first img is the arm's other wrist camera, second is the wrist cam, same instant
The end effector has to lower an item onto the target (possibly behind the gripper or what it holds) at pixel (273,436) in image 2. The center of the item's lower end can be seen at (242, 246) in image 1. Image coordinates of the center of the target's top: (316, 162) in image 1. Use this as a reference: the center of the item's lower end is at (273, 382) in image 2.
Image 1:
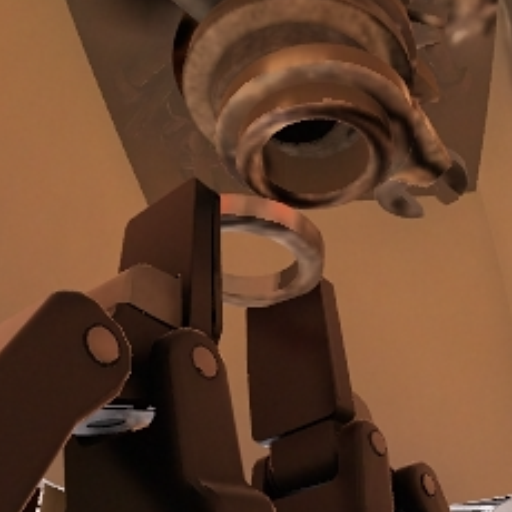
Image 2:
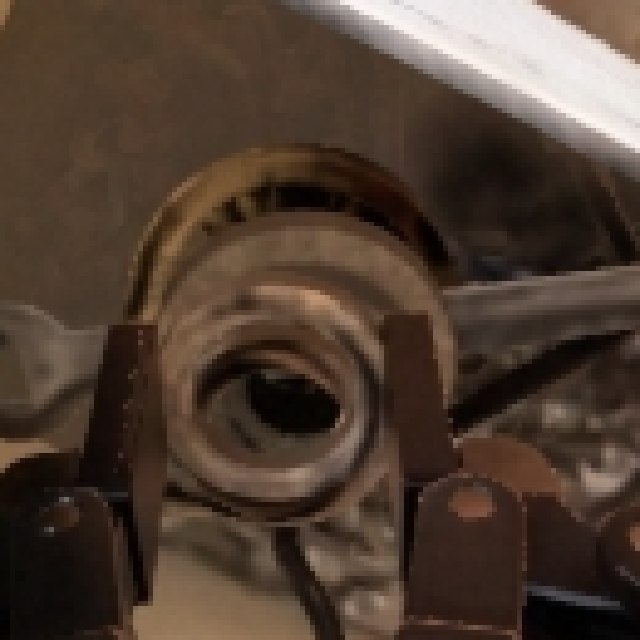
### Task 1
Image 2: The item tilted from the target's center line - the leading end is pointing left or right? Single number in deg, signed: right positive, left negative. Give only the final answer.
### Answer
0
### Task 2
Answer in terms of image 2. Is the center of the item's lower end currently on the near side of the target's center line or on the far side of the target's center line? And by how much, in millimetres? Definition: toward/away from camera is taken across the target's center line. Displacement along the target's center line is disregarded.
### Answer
near side, 19.1 mm
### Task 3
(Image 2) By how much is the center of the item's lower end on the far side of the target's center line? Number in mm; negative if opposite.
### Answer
-19.1
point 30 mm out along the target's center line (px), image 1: (314, 272)
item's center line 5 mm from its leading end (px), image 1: (240, 264)
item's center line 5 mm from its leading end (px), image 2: (273, 397)
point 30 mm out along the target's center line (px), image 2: (272, 537)
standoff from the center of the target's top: 16.1 mm
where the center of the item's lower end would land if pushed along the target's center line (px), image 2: (274, 336)
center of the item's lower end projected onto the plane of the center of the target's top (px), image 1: (248, 192)
